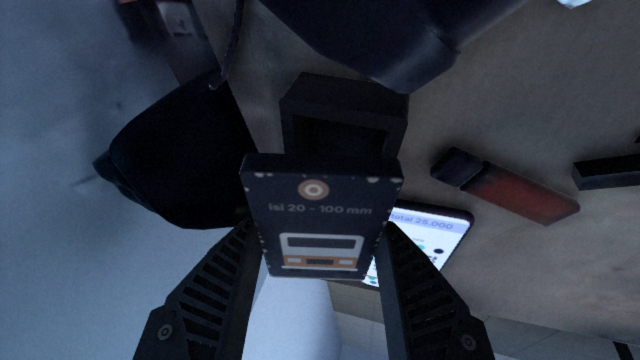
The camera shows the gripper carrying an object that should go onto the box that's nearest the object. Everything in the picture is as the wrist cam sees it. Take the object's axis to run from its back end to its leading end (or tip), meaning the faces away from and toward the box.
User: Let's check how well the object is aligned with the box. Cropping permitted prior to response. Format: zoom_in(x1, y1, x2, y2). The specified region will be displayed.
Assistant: zoom_in(230, 30, 540, 340)
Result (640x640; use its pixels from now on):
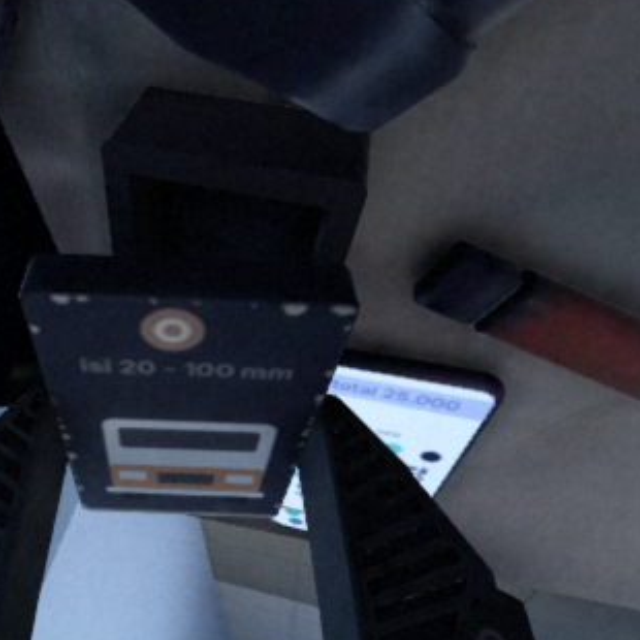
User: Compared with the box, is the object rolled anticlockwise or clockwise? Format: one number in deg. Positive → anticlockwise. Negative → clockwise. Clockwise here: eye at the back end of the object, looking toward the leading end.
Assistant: 0
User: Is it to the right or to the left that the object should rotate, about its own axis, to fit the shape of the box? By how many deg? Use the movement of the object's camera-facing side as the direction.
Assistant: 0°
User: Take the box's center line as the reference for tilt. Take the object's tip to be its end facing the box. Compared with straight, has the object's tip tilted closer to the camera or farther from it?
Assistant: Farther from the camera.
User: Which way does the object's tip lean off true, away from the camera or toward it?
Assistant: Away
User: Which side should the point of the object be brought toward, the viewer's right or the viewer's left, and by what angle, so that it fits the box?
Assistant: The viewer's right, 14°
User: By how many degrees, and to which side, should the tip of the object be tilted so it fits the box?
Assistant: 14° to the right
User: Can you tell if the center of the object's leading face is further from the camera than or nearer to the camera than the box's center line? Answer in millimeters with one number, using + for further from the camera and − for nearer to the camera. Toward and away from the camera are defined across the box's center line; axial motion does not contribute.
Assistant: 2.6
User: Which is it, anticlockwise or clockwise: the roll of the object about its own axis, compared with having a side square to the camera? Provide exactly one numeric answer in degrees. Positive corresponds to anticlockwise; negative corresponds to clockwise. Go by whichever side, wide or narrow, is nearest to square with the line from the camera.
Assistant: 0
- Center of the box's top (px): [215, 309]
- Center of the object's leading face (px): [184, 402]
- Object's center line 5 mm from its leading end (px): [184, 419]
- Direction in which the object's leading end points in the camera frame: [0.03, -0.73, 0.68]
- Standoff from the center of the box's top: 30.2 mm
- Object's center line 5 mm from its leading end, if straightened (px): [179, 419]
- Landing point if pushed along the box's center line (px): [213, 314]
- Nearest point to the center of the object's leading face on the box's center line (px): [186, 397]
